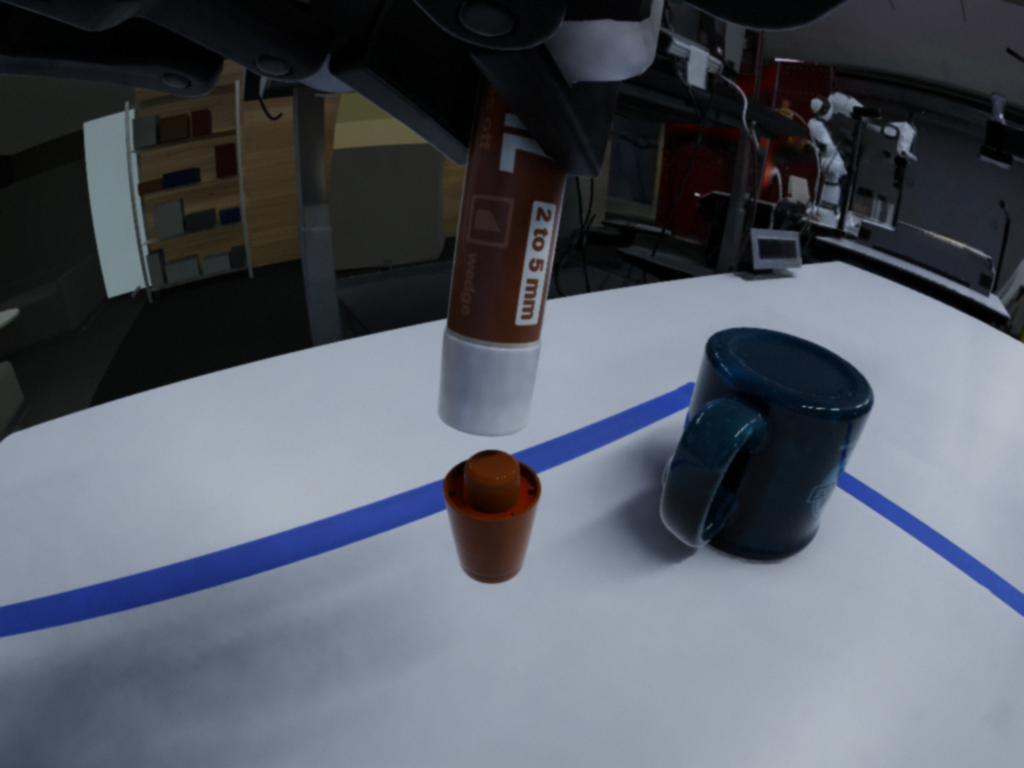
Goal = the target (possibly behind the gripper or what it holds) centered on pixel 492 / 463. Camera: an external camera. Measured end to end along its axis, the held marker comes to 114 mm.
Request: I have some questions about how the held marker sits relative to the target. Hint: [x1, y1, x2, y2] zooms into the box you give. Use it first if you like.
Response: [380, 220, 690, 530]
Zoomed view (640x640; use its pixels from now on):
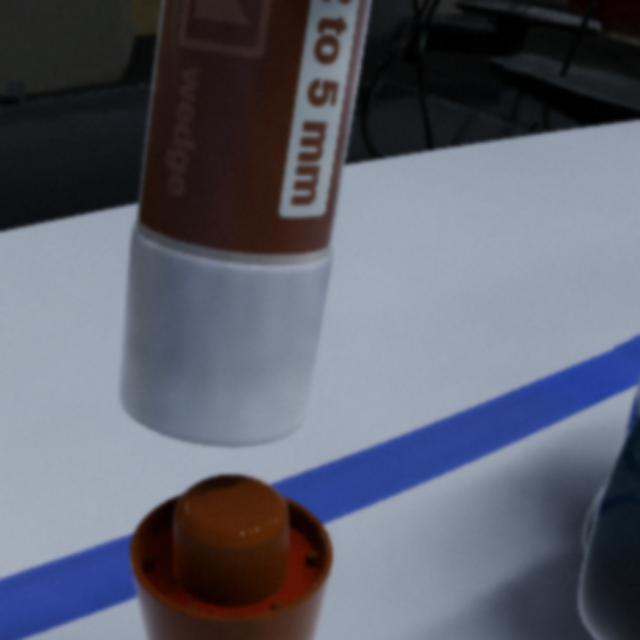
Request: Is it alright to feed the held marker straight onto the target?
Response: No. Tilt the held marker's upper end 7 degrees left and 7 degrees closer to the camera, pivoting on its bottom. Move the held marker 1.8 mm right and 9.4 mm closer to the camera. Then push it straight on.
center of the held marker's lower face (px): (211, 402)
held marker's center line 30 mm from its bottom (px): (254, 85)
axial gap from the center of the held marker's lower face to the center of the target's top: 4.4 mm
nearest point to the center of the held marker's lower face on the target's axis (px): (231, 462)
